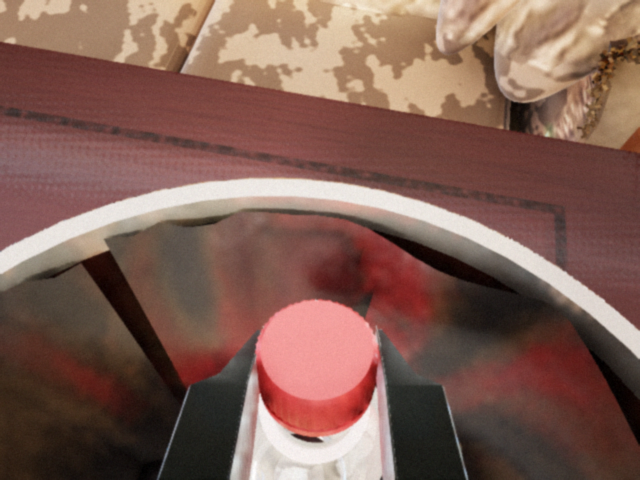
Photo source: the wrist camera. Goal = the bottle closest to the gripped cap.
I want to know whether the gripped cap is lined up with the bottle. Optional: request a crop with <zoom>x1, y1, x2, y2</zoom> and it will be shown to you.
<zoom>210, 220, 470, 480</zoom>
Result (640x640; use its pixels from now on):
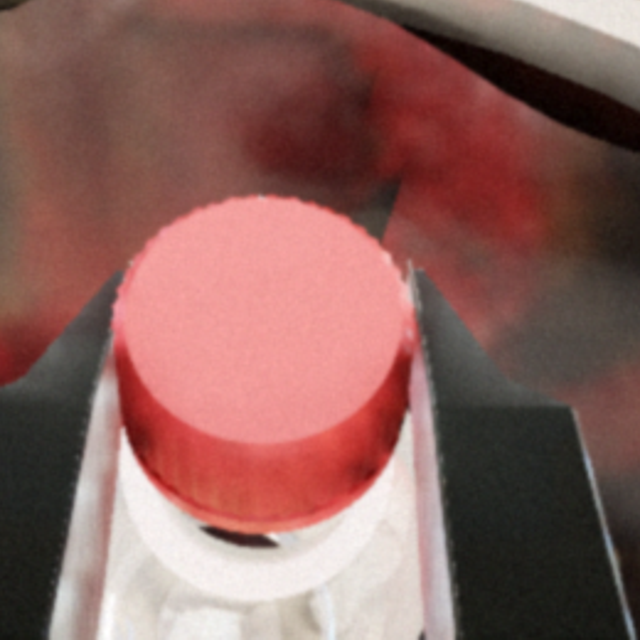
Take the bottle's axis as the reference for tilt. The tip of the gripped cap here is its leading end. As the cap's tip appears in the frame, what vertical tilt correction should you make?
Tip tilted up
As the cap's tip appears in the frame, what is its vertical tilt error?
Tip tilted down
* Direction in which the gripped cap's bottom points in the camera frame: [0.00, 0.65, 0.76]
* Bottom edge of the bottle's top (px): (256, 599)
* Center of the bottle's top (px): (257, 451)
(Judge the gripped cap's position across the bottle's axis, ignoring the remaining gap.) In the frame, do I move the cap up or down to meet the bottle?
down
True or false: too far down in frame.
False
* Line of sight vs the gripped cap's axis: 27 degrees
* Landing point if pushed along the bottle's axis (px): (255, 432)
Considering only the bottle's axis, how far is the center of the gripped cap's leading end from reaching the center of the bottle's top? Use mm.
Unclear when looking along the axis: probably 4 to 22 mm. A side view would help.
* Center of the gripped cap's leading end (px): (263, 394)
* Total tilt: 12 degrees
